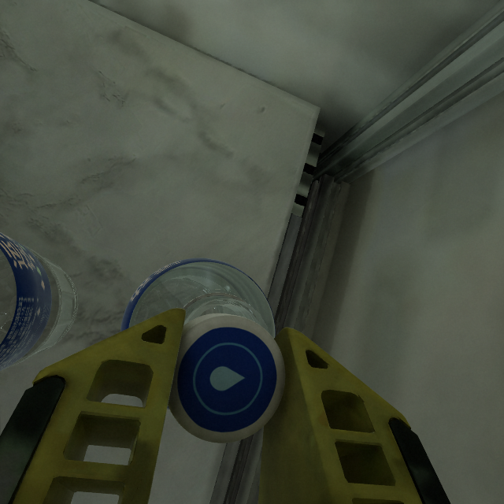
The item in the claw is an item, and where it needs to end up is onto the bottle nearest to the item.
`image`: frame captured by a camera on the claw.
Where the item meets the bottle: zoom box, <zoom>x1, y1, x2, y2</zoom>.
<zoom>100, 270, 330, 500</zoom>
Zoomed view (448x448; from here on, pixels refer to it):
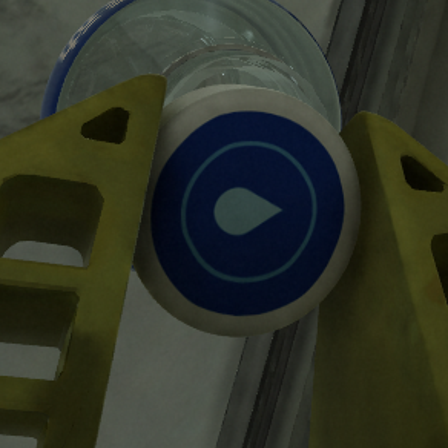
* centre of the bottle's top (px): [248, 144]
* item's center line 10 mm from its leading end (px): [241, 204]
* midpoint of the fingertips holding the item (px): [245, 107]
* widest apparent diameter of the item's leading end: 226 px
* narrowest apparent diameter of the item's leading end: 210 px
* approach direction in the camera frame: [-0.27, 0.14, 0.95]
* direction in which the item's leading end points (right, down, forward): [-0.26, 0.14, 0.95]
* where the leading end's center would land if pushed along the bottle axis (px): [226, 191]
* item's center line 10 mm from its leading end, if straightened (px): [242, 204]
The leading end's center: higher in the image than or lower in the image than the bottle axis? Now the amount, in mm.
lower, 6.6 mm
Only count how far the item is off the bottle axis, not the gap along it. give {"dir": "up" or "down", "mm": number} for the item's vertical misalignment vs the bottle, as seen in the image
{"dir": "down", "mm": 6.6}
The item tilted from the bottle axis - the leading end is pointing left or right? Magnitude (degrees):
right, 0.6°
